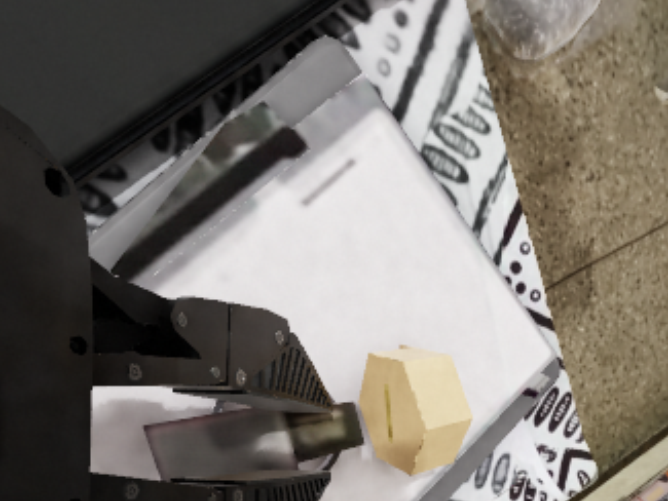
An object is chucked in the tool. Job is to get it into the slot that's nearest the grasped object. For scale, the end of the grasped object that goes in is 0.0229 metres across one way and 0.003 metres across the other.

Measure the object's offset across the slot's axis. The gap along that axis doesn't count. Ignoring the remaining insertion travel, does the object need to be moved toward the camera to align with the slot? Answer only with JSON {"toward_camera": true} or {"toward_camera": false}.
{"toward_camera": true}
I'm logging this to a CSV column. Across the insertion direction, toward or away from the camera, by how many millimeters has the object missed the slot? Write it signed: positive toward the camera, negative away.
-15.9
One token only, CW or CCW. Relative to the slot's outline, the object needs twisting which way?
CW
